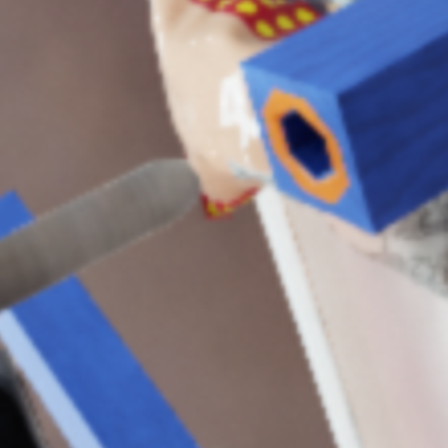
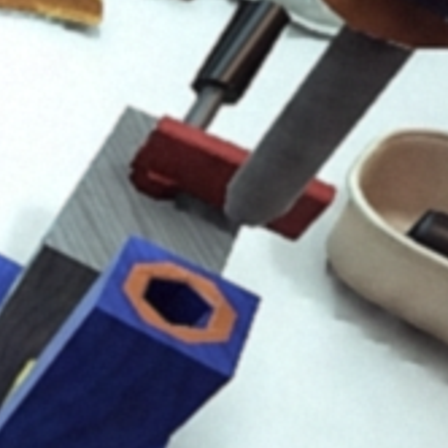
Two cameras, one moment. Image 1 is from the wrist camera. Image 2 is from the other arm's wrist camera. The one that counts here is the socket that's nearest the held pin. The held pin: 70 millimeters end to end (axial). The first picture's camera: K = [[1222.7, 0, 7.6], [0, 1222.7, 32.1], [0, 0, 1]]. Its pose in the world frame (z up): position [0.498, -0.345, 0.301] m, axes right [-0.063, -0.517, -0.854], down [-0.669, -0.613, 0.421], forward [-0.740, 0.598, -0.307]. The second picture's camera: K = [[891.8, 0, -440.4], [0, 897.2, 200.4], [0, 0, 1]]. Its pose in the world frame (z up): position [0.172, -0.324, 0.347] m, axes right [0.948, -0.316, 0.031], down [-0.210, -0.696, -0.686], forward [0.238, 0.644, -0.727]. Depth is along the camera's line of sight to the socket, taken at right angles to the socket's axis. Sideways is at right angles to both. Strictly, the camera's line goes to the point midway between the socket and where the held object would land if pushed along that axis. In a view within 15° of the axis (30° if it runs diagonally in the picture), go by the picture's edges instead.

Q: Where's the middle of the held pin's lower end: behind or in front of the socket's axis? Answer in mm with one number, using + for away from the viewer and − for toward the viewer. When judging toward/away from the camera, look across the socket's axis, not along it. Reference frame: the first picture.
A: -2.4
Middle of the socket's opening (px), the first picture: [303, 146]
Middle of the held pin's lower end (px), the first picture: [191, 177]
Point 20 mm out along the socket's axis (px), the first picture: [207, 201]
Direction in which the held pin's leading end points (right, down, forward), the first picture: [0.88, -0.40, 0.27]
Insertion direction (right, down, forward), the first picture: [0.85, -0.42, 0.31]
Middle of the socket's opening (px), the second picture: [179, 300]
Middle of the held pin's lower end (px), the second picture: [243, 216]
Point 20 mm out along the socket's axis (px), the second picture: [235, 236]
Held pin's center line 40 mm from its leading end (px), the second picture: [378, 38]
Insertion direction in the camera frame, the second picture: [-0.03, 0.69, 0.73]
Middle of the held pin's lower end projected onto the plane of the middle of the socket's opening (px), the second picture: [183, 284]
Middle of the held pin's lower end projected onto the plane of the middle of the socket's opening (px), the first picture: [294, 118]
